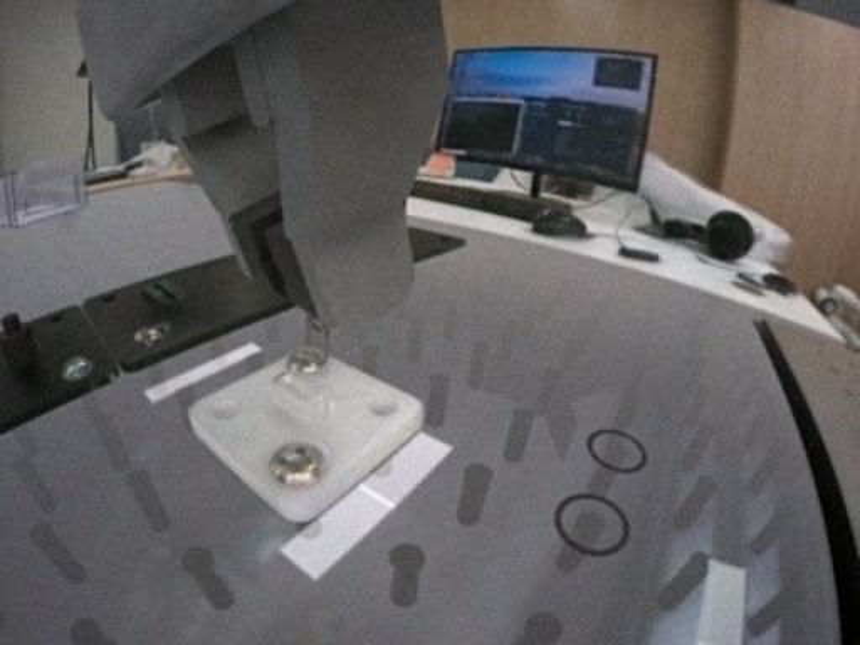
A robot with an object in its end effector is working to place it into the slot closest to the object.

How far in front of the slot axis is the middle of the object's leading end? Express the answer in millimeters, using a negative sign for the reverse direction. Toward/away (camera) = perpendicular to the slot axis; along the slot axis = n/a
-2.2
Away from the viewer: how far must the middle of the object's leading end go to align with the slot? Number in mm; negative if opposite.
-2.2
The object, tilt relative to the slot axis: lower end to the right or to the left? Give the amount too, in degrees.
4° left
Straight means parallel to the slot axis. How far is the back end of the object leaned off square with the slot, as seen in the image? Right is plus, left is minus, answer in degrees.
4°
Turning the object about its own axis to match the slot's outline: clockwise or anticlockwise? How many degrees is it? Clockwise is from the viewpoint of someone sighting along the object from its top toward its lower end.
9° anticlockwise
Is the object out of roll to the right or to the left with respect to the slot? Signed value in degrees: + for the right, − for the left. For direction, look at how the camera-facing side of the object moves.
-9
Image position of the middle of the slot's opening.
(299, 384)
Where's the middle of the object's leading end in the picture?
(316, 365)
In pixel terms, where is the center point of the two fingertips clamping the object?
(324, 292)
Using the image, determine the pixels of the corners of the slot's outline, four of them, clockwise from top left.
(281, 377), (289, 373), (319, 391), (311, 396)
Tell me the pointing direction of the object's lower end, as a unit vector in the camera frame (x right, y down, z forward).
[-0.14, 0.92, 0.36]
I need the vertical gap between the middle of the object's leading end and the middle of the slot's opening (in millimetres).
3.1
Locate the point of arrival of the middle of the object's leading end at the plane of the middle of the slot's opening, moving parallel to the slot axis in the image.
(317, 377)
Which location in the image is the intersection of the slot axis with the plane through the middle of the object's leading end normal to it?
(298, 372)
